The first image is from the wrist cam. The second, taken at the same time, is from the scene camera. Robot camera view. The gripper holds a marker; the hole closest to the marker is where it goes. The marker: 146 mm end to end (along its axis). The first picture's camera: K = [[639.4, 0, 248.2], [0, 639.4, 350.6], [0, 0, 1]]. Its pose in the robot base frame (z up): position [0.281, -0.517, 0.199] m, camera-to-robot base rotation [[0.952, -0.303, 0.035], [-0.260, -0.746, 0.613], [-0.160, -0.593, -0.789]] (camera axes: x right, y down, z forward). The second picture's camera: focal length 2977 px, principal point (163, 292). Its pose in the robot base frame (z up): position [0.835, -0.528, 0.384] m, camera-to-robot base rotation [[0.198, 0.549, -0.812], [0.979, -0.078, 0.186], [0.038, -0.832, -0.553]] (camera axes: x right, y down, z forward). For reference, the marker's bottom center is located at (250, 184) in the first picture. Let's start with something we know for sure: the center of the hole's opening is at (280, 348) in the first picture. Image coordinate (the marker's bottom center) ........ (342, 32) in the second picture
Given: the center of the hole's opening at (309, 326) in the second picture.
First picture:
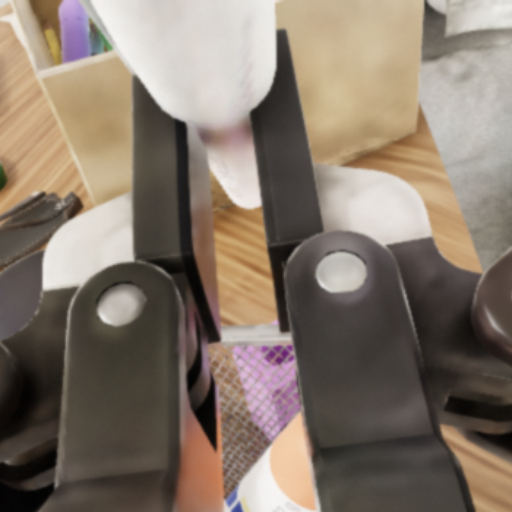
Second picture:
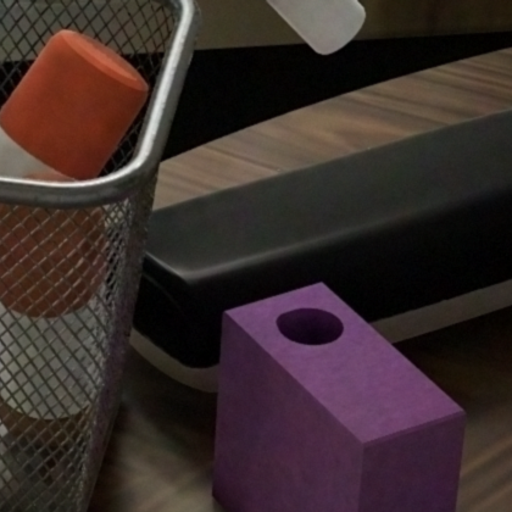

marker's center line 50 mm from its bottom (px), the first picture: (237, 146)
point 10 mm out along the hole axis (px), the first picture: (277, 332)
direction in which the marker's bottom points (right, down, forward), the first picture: [0.05, -0.10, 0.99]
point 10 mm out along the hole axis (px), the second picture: (312, 289)
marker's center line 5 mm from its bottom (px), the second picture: (327, 16)
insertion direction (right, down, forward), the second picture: [-0.04, 0.83, 0.55]
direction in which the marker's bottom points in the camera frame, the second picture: [0.65, 0.62, 0.43]
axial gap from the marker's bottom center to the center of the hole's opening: 75.7 mm
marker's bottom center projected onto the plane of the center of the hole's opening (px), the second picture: (318, 328)
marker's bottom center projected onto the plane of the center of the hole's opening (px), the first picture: (281, 344)
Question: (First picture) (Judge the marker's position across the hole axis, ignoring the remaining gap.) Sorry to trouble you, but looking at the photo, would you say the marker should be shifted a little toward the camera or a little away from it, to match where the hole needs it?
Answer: toward
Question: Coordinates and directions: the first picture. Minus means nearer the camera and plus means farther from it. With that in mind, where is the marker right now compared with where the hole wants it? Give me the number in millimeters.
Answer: +1.9 mm
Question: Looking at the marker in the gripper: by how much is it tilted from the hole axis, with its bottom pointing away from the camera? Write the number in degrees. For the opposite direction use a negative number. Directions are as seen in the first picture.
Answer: 43
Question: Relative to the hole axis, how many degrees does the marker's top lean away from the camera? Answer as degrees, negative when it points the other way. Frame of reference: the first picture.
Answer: -43
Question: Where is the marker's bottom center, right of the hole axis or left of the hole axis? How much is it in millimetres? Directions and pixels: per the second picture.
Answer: right, 2.0 mm
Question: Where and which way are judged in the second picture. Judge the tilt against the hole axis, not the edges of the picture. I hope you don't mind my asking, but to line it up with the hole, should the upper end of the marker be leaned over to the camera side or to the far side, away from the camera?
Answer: Far side
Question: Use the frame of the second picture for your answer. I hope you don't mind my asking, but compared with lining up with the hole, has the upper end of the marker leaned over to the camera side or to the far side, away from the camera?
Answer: Camera side
